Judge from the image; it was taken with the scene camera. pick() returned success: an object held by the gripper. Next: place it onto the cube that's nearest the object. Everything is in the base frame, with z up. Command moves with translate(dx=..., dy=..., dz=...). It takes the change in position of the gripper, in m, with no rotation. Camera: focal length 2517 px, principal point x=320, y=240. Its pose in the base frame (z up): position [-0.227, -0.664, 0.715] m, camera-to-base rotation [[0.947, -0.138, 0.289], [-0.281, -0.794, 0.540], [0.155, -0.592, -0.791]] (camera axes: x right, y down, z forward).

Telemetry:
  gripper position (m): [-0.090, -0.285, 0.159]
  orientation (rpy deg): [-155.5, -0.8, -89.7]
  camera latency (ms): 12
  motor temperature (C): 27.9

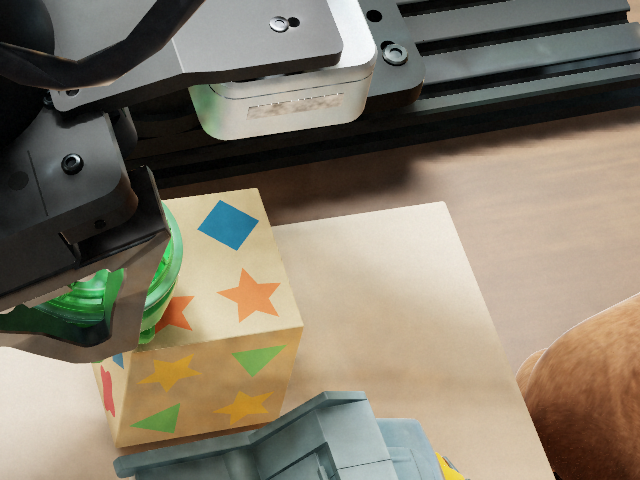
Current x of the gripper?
-0.090
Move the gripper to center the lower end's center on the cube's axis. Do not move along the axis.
translate(dx=0.033, dy=0.003, dz=0.000)
